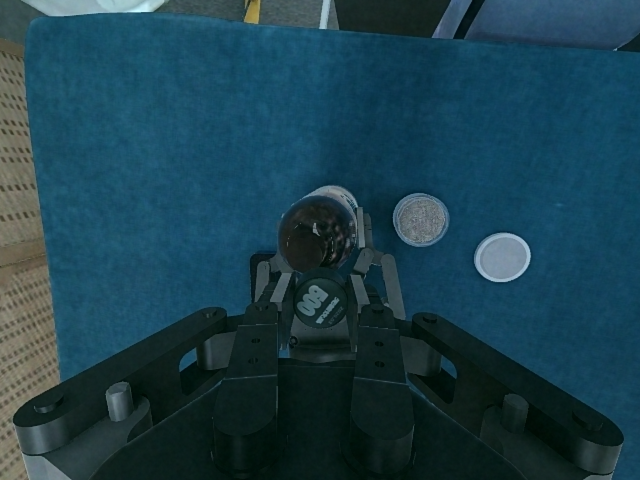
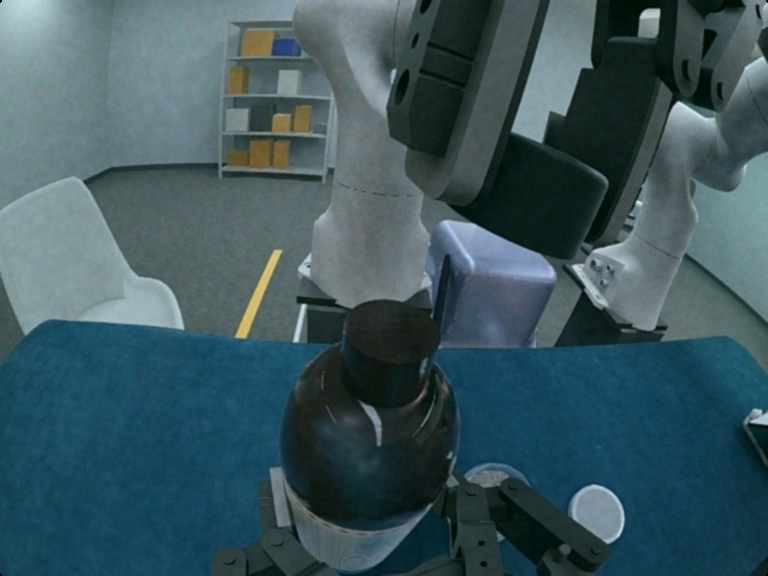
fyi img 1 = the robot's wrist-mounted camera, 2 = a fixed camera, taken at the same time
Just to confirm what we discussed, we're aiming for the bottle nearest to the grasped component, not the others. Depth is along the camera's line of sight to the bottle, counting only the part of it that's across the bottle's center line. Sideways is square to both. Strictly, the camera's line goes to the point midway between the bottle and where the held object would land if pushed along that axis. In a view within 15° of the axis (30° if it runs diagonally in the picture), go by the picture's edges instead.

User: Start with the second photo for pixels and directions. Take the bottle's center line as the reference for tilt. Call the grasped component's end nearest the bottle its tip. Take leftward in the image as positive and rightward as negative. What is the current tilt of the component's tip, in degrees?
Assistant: 6°
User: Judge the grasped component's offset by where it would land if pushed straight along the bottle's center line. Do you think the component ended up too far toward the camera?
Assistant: Yes
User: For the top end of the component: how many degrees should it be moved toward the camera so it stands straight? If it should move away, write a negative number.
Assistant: +3°
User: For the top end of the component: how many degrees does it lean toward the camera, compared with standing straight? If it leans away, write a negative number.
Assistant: -3°
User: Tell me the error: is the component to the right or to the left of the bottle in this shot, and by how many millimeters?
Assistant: To the right, 18 millimeters
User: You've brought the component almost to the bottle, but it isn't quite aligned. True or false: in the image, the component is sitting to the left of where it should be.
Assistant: False
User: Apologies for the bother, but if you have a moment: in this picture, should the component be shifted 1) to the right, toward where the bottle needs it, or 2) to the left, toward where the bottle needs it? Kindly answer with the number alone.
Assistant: 2
